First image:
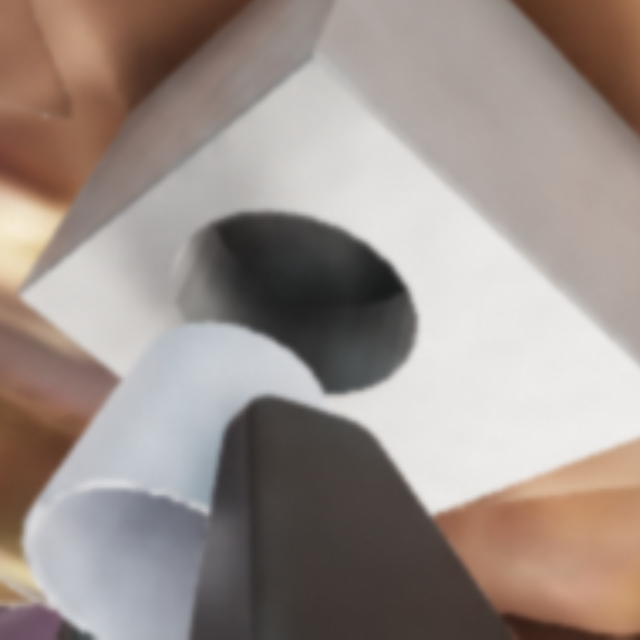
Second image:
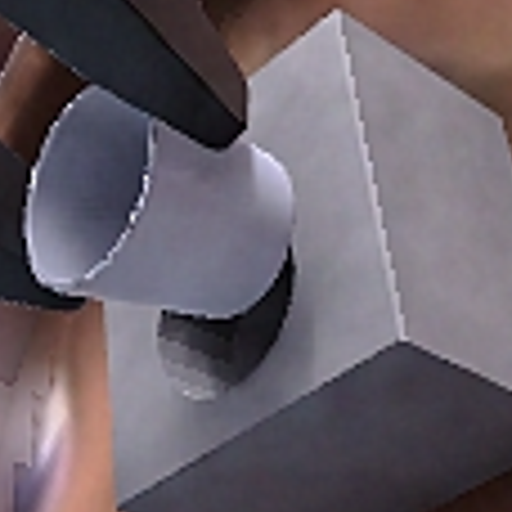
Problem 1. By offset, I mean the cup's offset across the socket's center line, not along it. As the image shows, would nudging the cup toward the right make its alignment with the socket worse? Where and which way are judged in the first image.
No
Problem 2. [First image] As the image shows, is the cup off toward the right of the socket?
No
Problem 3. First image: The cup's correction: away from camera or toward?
Toward the camera.
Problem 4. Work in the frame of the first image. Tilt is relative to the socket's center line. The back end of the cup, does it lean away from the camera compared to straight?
No
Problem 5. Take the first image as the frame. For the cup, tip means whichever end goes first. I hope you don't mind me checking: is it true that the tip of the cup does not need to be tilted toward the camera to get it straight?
No
